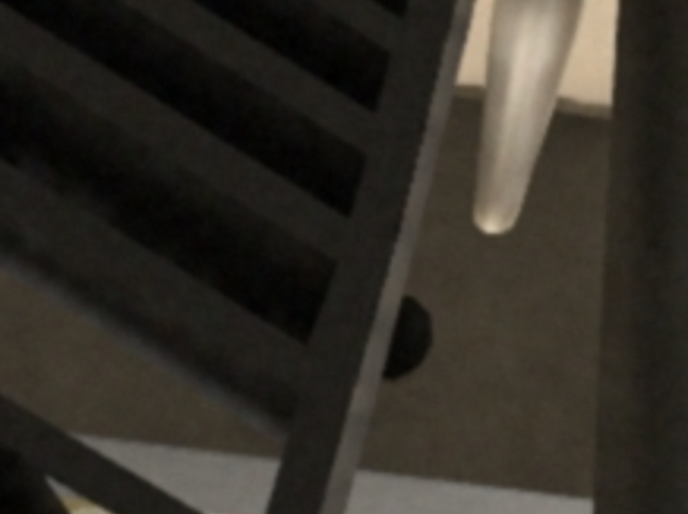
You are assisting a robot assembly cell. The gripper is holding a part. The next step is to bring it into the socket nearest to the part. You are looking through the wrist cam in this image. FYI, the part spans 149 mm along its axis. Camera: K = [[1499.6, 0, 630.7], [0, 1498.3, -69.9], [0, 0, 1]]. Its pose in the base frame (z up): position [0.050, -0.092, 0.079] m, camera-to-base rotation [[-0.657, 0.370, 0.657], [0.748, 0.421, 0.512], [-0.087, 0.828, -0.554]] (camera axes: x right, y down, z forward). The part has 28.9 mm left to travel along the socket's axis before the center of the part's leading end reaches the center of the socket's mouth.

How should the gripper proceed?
Move the part 8.2 mm left and 3.4 mm closer to the camera. Then slide it straight in.
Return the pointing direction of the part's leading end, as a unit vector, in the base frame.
[0.85, 0.53, 0.00]
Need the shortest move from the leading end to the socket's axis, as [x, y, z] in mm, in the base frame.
[4.4, -7.0, 3.4]
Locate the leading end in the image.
[495, 212]
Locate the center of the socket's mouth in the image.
[390, 336]
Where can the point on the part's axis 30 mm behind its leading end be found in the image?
[528, 57]
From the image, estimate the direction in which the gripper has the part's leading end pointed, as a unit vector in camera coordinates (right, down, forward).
[-0.16, 0.54, 0.83]
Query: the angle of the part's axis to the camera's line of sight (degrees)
23 degrees
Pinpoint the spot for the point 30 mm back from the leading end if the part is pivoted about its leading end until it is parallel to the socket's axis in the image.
[529, 58]
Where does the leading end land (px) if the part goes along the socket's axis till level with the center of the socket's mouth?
[472, 315]
